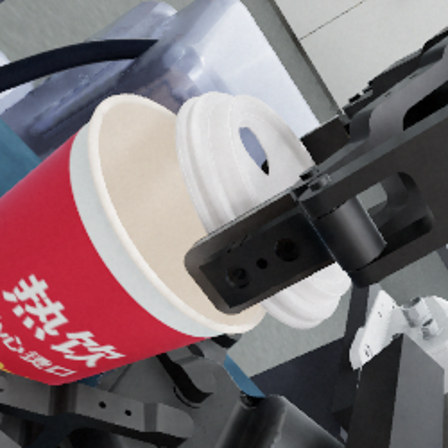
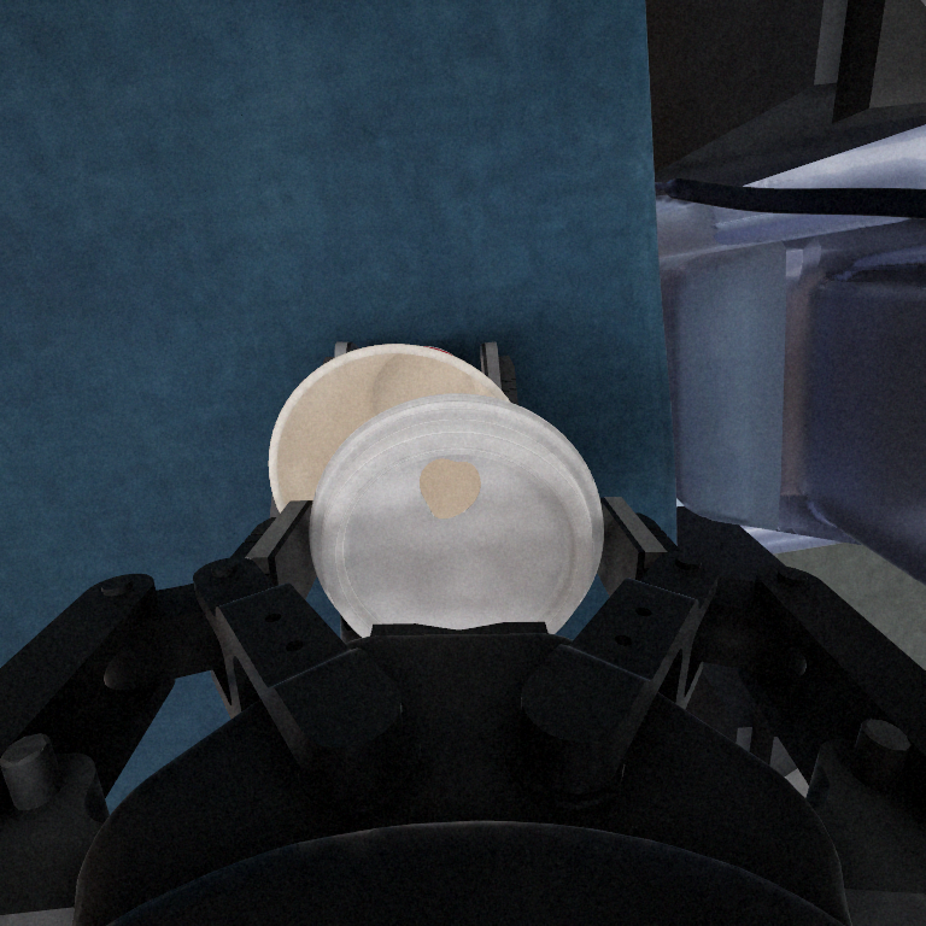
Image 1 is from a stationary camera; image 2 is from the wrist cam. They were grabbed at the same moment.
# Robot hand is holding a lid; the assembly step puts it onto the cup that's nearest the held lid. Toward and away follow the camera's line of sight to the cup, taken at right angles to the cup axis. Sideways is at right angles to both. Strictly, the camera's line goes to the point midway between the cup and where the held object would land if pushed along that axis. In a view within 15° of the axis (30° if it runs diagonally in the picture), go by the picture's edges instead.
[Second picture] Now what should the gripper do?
Move the lid 0.0185 m to the left and 0.0102 m toward the viewer. Then push it straight on.
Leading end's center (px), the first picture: (261, 215)
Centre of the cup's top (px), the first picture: (196, 213)
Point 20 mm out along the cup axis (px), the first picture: (248, 185)
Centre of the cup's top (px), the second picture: (401, 479)
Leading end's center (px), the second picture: (457, 535)
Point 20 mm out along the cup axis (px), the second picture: (392, 508)
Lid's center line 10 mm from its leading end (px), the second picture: (457, 553)
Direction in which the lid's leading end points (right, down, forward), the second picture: [-0.02, -0.34, 0.94]
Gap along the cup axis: 0.0111 m
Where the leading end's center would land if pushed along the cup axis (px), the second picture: (457, 518)
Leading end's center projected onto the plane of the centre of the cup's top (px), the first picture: (235, 229)
